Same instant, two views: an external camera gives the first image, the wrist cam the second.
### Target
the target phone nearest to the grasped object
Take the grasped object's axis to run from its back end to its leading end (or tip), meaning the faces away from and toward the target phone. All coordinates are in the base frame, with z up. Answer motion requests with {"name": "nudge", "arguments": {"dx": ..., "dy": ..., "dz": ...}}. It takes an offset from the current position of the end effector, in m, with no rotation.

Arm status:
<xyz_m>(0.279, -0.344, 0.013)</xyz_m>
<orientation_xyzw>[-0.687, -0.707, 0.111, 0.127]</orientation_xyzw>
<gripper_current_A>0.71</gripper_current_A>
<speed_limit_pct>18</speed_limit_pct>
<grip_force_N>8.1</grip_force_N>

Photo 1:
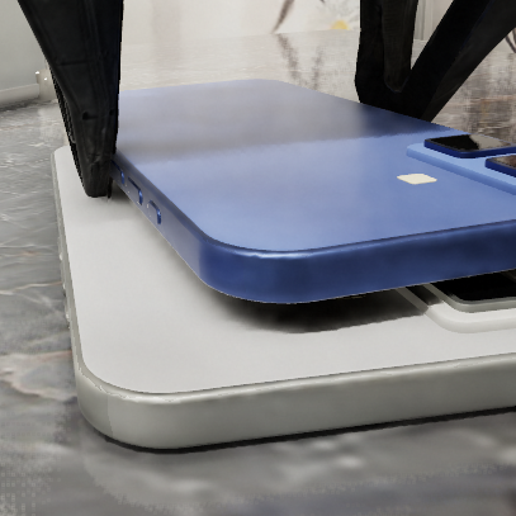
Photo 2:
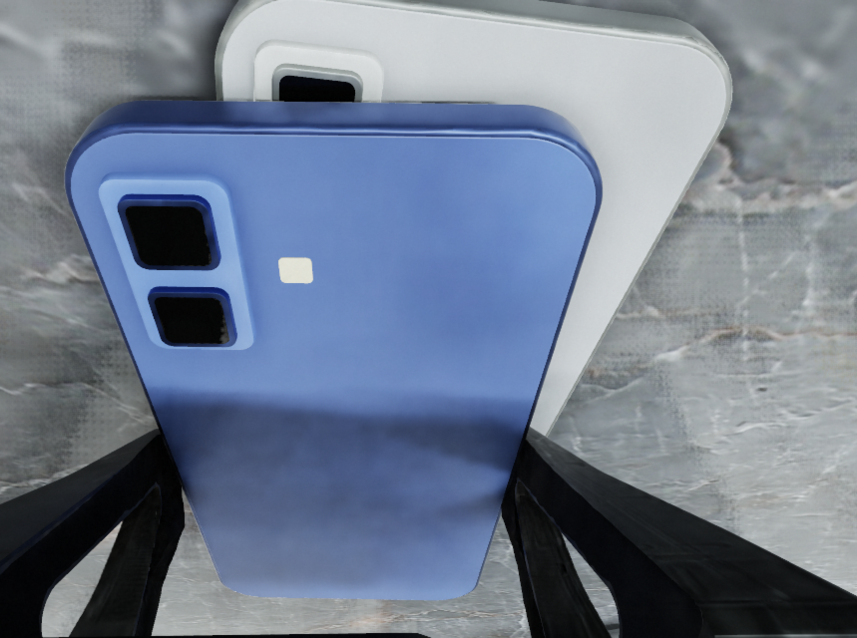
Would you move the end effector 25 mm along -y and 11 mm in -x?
{"name": "nudge", "arguments": {"dx": -0.011, "dy": -0.025, "dz": 0.000}}
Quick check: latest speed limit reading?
18%
